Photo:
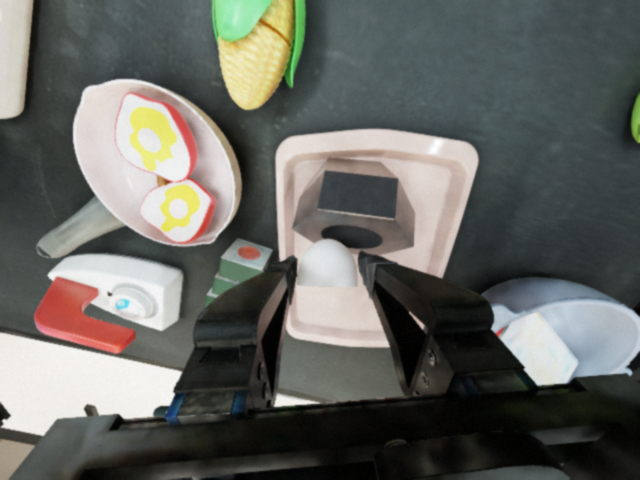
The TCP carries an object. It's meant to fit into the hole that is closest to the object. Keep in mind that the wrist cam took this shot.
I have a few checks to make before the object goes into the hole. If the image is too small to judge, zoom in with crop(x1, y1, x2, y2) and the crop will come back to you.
crop(210, 130, 400, 320)
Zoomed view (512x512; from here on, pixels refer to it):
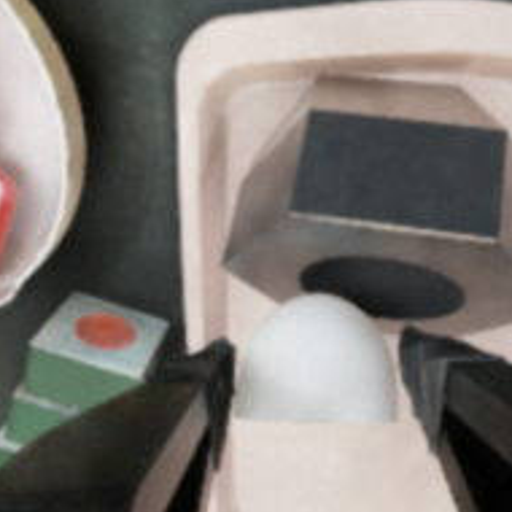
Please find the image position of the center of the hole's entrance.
(379, 291)
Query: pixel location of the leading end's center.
(318, 294)
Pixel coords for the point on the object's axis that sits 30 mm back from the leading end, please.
(315, 420)
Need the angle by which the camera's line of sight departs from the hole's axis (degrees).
69°
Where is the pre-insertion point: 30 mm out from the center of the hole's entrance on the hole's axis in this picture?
(362, 412)
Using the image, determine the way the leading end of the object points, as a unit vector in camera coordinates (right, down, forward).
[0.03, -0.98, 0.18]
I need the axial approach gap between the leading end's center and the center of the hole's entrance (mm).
4.1 mm
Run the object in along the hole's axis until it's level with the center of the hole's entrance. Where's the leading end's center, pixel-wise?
(321, 278)
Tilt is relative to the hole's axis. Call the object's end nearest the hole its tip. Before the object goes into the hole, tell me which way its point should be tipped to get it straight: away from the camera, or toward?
Away
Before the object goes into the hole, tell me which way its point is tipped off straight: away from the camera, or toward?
Toward
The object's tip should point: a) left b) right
b
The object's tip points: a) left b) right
a
